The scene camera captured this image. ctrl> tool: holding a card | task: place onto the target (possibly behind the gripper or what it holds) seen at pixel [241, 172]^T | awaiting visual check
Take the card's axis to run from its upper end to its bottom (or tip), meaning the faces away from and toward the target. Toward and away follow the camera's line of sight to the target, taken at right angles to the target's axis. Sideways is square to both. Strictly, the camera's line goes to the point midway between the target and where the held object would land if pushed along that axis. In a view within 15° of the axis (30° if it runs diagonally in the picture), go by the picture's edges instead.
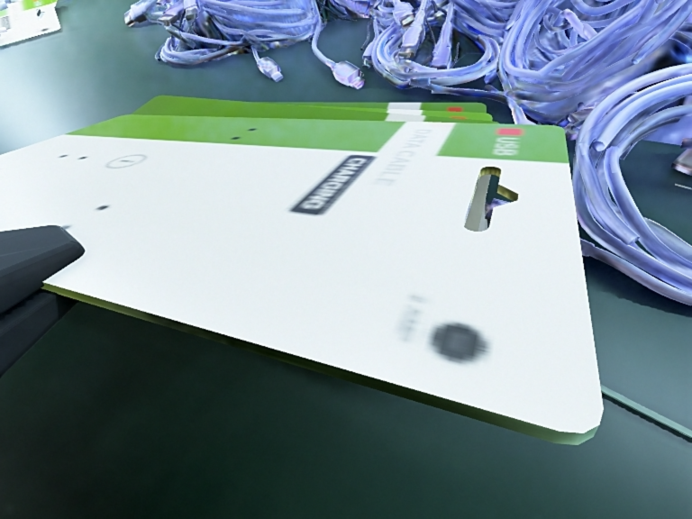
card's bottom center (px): (208, 175)
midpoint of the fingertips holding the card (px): (83, 249)
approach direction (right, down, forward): [0.12, 0.65, 0.75]
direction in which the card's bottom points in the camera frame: [0.08, 0.81, 0.58]
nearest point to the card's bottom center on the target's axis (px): (221, 124)
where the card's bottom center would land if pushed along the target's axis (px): (233, 224)
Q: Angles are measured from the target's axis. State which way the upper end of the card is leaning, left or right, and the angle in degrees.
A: Right, 7.7 degrees
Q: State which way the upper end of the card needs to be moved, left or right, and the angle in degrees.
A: Left, 7.7 degrees
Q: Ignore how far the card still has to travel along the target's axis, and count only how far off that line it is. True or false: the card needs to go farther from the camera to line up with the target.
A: True
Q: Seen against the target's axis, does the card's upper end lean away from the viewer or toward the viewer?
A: away
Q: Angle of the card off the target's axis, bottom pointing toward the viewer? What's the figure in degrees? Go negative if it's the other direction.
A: 11.3
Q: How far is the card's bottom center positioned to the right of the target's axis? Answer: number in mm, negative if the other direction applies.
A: -10
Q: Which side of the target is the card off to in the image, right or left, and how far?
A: Left, 10 mm
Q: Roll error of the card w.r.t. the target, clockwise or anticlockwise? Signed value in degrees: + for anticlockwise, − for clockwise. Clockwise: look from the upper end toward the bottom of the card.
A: 0.9
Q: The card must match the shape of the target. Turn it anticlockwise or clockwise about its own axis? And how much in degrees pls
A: 0.9° clockwise
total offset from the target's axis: 29 mm
